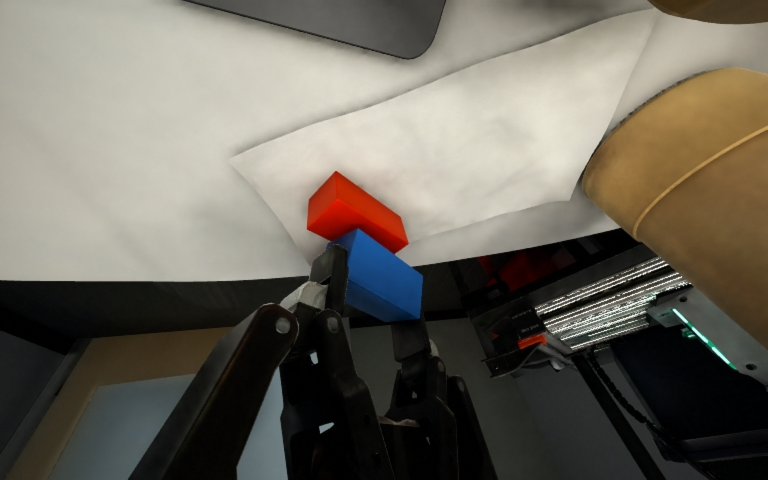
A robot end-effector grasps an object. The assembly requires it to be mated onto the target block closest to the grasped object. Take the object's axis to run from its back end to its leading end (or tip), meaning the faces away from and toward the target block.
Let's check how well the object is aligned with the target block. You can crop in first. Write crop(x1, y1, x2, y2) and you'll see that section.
crop(280, 160, 490, 370)
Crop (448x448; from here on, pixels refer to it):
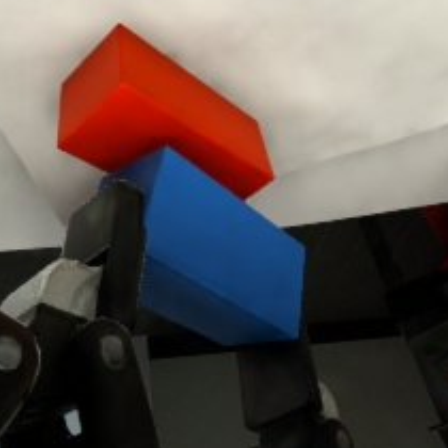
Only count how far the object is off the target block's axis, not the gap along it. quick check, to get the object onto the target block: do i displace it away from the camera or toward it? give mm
toward the camera, 13.6 mm
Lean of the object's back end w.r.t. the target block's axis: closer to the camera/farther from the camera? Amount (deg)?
farther, 5°
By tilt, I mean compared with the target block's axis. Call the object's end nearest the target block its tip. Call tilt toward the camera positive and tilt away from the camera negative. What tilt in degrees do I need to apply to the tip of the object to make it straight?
-5°
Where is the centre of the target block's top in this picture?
(175, 166)
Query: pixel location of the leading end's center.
(208, 212)
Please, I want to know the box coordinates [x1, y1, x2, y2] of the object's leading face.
[101, 143, 306, 262]
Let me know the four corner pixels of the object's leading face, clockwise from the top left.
(101, 176), (166, 143), (306, 246), (238, 262)
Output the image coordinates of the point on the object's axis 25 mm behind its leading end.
(191, 293)
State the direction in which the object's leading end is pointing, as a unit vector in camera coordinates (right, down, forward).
[0.16, -0.81, 0.57]
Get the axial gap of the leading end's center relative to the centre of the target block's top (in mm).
8.1 mm
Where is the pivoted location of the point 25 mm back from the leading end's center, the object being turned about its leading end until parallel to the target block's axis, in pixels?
(222, 289)
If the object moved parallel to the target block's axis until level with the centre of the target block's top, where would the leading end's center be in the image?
(204, 191)
